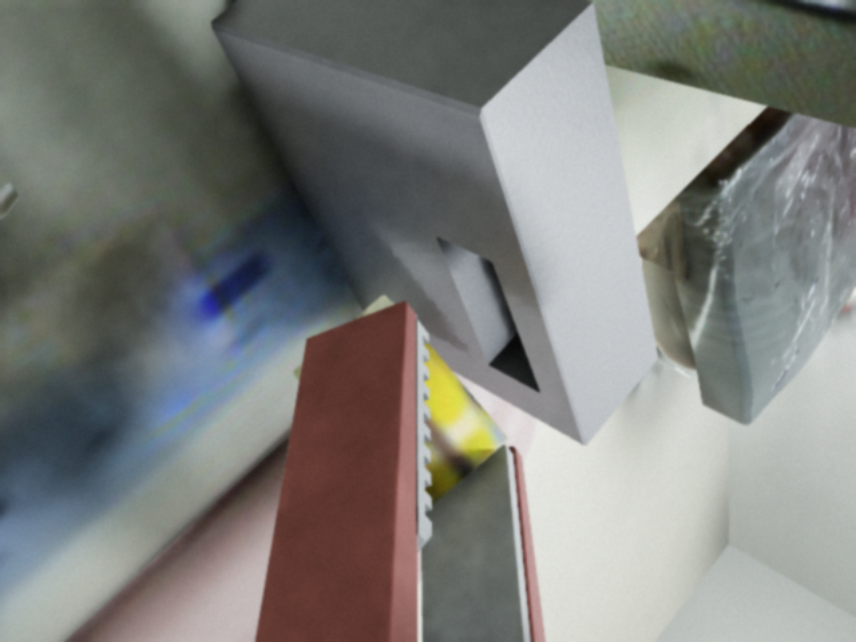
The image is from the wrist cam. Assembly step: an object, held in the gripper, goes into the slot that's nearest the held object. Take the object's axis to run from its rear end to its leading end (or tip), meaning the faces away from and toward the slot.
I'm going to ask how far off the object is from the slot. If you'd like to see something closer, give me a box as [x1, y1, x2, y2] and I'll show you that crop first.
[290, 160, 600, 470]
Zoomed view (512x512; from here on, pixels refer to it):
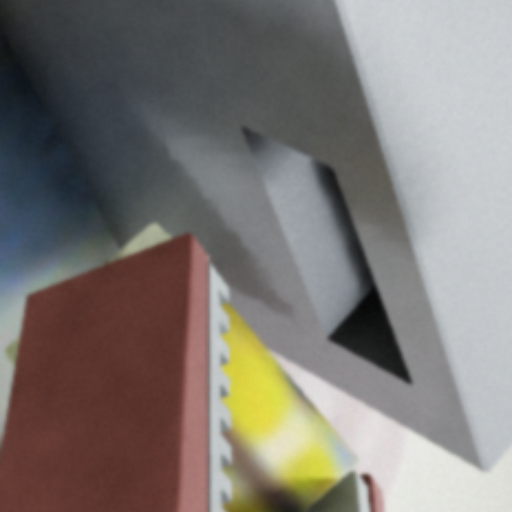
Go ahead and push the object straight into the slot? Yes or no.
No. Swing the object's rear end 6 degrees right and 16 degrees closer to the camera, pivoting on its leading end. Turn it 24 degrees clockwise, as seen from its rear end. Then slide it straight in.
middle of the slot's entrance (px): x=331, y=263
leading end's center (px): x=260, y=343
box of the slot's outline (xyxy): [240, 125, 413, 385]
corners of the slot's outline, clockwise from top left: x=240, y=125, x=337, y=169, x=413, y=385, x=326, y=338
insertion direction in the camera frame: [0.65, -0.68, 0.33]
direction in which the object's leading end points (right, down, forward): [0.75, -0.66, 0.06]
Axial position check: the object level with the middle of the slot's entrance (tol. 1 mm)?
no
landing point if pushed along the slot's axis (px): x=332, y=265
